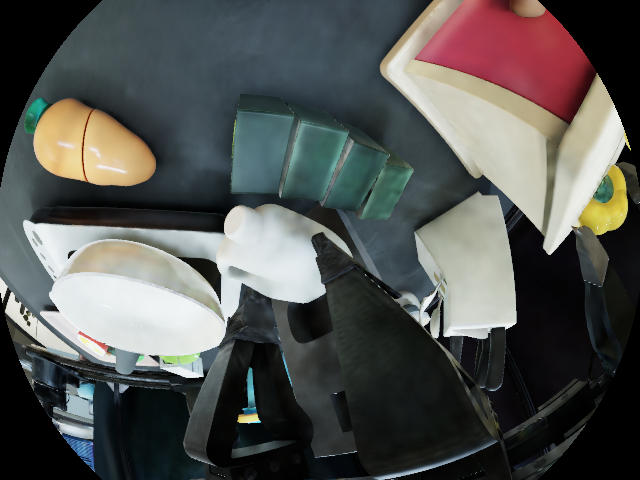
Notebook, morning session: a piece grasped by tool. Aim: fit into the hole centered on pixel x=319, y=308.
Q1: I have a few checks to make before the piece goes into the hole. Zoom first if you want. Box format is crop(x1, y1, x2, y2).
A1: crop(170, 160, 420, 410)
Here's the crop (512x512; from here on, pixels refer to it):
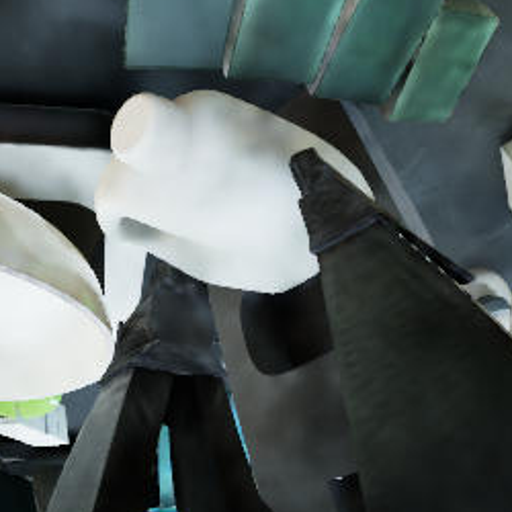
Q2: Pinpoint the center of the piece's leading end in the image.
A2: (307, 226)
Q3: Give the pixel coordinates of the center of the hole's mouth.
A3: (305, 304)
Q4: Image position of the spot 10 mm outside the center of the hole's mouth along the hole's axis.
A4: (283, 297)
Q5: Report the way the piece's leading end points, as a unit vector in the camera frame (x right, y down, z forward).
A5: [0.48, 0.29, 0.83]
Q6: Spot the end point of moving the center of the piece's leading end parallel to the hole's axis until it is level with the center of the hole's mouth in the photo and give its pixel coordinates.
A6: (313, 230)
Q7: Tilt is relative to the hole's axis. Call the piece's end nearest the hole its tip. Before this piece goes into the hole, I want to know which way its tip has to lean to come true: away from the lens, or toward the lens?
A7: Toward the lens
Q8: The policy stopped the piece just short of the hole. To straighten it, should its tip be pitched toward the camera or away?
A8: Its tip should be pitched toward the camera.
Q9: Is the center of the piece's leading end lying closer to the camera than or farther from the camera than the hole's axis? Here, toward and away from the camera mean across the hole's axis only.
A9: Farther
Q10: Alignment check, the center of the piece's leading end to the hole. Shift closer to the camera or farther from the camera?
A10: Closer
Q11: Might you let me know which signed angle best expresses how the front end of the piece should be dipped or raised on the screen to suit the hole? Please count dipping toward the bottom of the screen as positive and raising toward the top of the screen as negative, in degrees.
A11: +6°
